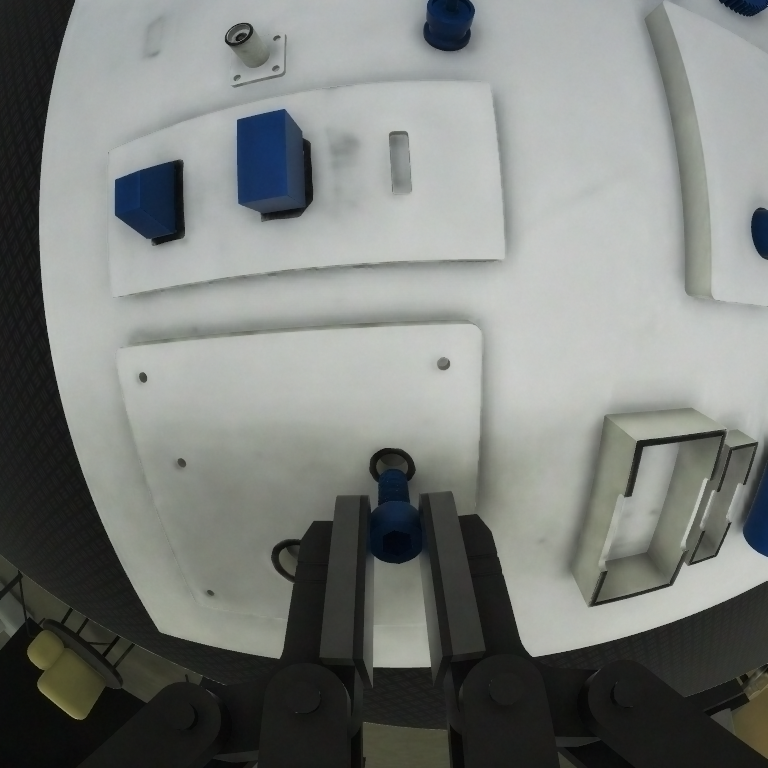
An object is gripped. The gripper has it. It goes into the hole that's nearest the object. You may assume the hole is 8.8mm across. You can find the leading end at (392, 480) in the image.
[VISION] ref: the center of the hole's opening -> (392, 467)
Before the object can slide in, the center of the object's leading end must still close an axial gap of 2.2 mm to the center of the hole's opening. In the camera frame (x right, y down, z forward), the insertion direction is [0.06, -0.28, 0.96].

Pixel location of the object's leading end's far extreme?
(391, 492)
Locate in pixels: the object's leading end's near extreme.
(393, 467)
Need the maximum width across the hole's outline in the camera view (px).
32
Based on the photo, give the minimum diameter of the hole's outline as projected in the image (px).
28
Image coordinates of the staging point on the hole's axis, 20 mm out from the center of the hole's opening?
(388, 508)
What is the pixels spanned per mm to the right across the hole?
3.6
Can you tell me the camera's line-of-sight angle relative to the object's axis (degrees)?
30
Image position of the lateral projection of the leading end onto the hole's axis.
(391, 471)
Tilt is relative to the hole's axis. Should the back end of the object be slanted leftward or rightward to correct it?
It should be slanted leftward.
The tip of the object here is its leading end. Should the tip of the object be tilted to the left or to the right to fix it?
The tip should be tilted to the right.
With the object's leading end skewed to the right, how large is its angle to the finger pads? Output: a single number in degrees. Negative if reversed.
0
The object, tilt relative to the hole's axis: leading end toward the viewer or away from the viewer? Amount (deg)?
1° away
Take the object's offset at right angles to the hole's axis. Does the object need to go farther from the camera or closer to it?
Closer to the camera, by 2.7 mm.
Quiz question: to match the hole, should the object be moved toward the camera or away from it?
Toward it
